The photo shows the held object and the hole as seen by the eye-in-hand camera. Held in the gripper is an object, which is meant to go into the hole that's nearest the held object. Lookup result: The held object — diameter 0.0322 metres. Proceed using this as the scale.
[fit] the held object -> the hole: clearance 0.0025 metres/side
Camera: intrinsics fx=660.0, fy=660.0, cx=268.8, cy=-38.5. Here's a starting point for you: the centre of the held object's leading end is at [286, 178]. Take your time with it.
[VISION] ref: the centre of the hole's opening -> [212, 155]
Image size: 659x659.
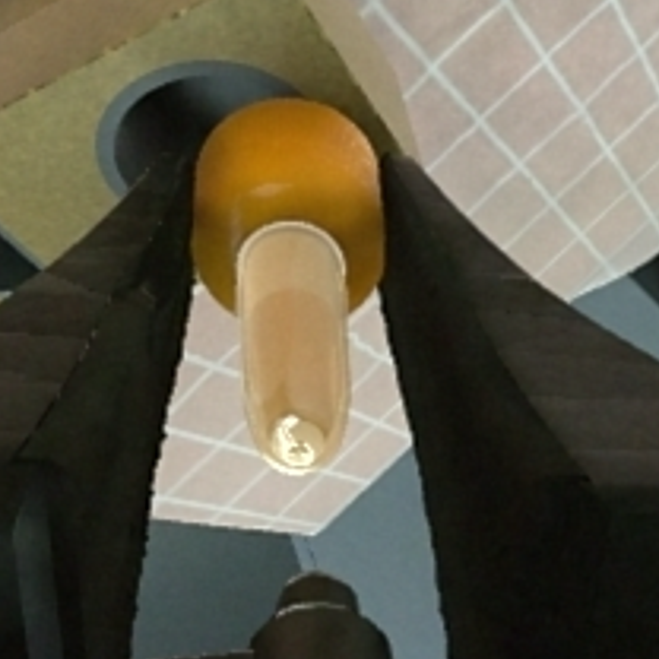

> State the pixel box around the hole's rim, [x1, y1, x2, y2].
[113, 75, 311, 224]

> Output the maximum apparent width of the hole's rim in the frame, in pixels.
199

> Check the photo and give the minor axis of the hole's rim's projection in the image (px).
148

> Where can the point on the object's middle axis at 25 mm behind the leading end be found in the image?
[292, 280]

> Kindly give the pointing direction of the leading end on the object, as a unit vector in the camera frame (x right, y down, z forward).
[-0.01, -0.27, 0.96]

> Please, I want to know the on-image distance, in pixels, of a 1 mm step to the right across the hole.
5.3

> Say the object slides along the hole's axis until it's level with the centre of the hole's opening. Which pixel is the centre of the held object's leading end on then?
[285, 151]

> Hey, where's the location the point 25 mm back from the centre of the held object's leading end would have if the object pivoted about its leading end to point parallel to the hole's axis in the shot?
[291, 308]

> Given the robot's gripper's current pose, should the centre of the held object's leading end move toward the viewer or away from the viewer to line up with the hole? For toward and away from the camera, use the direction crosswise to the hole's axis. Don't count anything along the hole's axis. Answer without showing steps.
Away

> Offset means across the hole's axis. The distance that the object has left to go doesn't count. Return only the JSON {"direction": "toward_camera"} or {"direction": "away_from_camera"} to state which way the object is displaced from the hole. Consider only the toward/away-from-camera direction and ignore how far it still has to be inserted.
{"direction": "toward_camera"}

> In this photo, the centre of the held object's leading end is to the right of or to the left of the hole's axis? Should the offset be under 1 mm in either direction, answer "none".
Right

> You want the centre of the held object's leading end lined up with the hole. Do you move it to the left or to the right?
Left

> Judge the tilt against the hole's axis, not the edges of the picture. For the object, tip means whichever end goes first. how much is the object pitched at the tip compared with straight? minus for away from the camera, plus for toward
-12°

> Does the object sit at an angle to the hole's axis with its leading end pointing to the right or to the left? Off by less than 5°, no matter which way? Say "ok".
ok

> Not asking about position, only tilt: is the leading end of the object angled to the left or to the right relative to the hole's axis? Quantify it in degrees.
0°
